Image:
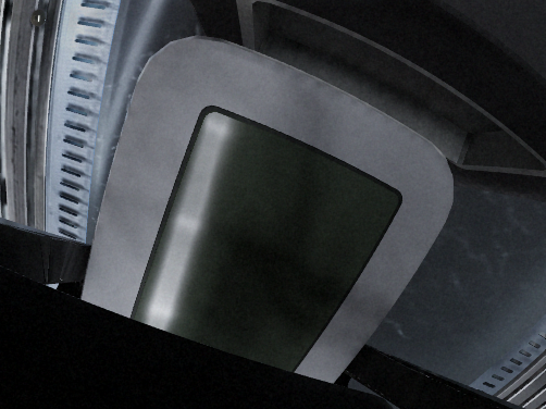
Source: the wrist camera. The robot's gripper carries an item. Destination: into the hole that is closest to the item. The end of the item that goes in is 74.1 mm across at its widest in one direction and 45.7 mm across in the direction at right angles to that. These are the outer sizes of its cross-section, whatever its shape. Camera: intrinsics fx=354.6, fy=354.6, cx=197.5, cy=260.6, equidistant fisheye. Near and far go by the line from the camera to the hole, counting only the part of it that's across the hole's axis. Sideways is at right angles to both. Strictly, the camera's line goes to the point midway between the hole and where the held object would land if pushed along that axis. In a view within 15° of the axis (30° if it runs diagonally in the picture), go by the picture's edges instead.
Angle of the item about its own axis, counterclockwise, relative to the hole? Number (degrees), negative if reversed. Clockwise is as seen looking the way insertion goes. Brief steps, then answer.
Across its leading end, its midline runs from [204, 42] to [412, 140]
Matched to the hole, that would run from [206, 45] to [417, 141]
So it's rolled about 7° clockwise
Answer: -7
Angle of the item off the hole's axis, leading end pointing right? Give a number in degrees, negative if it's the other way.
+3
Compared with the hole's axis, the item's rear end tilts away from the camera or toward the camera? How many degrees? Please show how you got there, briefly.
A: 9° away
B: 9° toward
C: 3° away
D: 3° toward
If it were straight, the item would be seen about 75° from end-on
It's seen about 84° from end-on
Its rear end leans 84 - 75 = 9° away from the camera, so its leading end points toward the camera
Answer: A
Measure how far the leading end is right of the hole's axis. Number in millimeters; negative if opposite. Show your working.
Leading end at [316, 88], hole at [391, 98]
Gap along the axis ≈ 6.1 mm
Pushed straight in, it lands at [324, 67]
Its miss has a component of 73.4 px left
Scale that way ≈ 3.99 px/mm
Offset = 73.4 / 3.99 = 18.4 mm
Answer: -18.4
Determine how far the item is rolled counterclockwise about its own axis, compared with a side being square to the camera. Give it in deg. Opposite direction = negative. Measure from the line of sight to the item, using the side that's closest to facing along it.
-11
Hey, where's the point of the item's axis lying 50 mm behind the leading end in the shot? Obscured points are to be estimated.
[242, 254]
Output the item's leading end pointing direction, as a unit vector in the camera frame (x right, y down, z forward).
[0.34, -0.82, -0.46]
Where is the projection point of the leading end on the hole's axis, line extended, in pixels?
[383, 118]
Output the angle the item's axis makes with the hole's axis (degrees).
10°
